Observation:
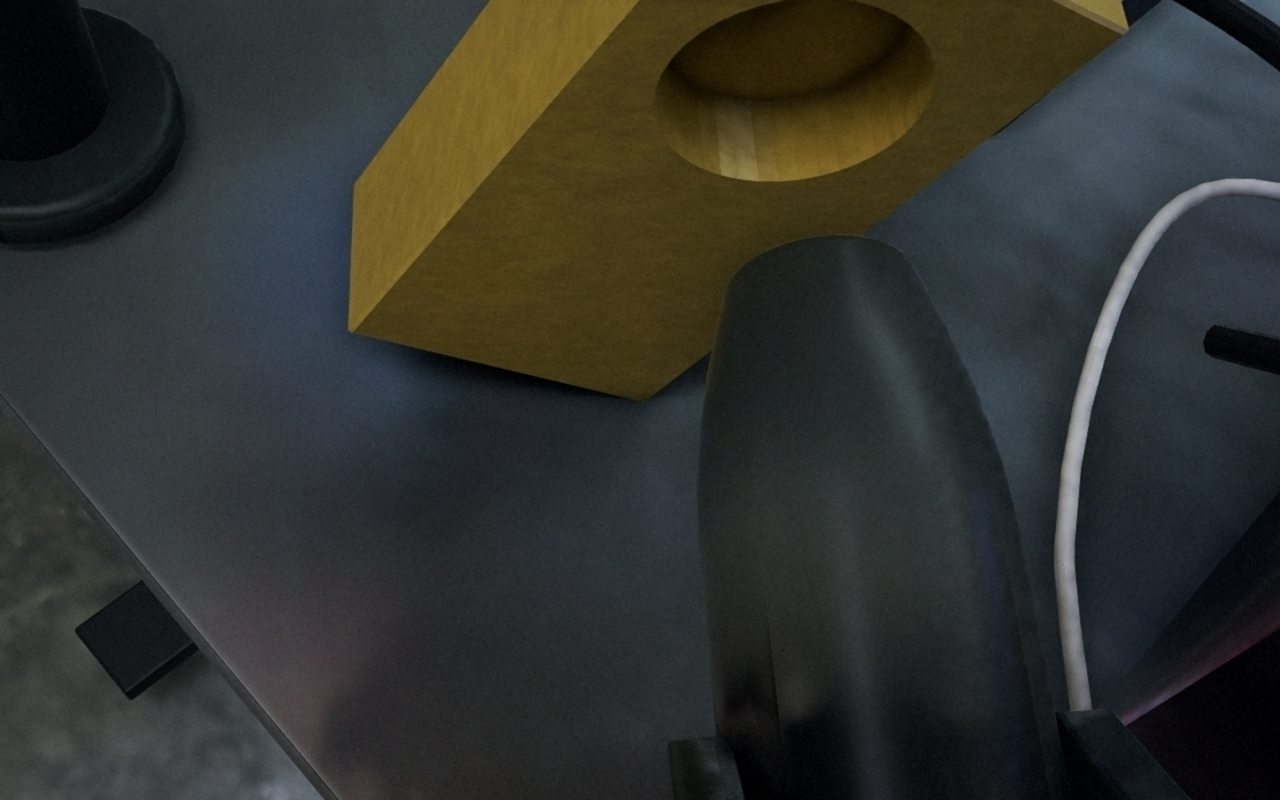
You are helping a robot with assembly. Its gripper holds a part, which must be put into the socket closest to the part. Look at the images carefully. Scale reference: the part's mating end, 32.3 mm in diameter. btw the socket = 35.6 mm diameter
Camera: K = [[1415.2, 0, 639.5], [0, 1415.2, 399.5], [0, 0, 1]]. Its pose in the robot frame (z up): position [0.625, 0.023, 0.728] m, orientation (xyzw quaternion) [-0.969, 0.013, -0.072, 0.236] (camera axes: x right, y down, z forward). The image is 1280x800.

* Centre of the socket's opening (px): (793, 97)
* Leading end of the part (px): (817, 275)
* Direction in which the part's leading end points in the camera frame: [-0.08, -0.91, 0.40]
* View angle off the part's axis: 62.5°
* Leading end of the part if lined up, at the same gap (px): (806, 195)
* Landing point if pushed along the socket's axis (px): (804, 183)
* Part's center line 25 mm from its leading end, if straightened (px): (840, 444)

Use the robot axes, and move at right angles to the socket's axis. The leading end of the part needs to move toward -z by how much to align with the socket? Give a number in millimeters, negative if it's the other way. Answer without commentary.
-17.9

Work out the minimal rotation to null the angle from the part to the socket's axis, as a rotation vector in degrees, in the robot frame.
[-3, 0, -2]

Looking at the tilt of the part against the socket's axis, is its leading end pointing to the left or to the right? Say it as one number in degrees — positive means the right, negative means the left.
-0.5

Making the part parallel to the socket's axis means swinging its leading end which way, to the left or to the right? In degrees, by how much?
0.5° right

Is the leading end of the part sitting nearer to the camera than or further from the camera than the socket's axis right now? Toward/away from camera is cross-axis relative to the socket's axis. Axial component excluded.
Further

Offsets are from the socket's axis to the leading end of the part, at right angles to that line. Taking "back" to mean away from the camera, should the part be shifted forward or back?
forward

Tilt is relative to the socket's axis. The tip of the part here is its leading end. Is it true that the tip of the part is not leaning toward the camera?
No

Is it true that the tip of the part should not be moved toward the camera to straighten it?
Yes

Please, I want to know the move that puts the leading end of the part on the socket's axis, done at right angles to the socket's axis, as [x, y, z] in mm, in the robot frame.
[-5.7, 0.0, 17.9]

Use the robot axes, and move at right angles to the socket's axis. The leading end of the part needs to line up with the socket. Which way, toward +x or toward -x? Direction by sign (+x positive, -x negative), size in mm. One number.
-5.7
